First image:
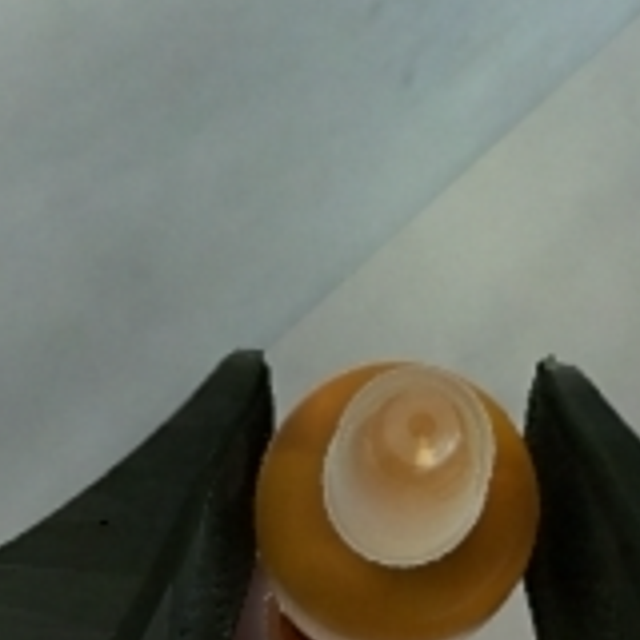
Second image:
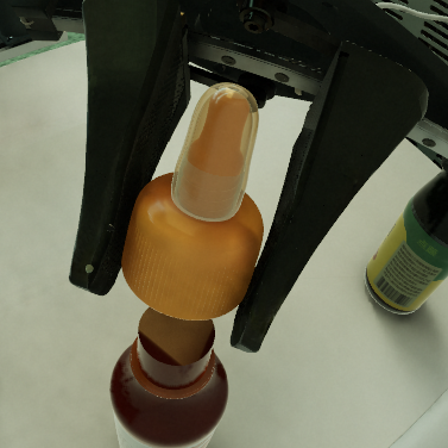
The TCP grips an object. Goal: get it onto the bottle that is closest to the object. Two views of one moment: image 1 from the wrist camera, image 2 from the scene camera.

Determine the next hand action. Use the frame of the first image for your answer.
Swing the object's tail end 4 degrees right and 8 degrees up in the image, pivoting on its lower end. Then push it straight on.
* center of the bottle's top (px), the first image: (365, 587)
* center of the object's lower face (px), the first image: (391, 518)
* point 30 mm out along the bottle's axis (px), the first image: (388, 525)
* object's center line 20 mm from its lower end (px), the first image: (398, 483)
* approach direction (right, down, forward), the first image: [-0.14, 0.59, 0.79]
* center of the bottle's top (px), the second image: (177, 330)
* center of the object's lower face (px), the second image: (185, 269)
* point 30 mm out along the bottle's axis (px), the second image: (185, 274)
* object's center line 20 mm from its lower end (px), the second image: (202, 209)
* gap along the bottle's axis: 32 mm
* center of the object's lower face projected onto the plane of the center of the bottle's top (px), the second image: (176, 330)
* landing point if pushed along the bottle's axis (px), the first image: (366, 587)
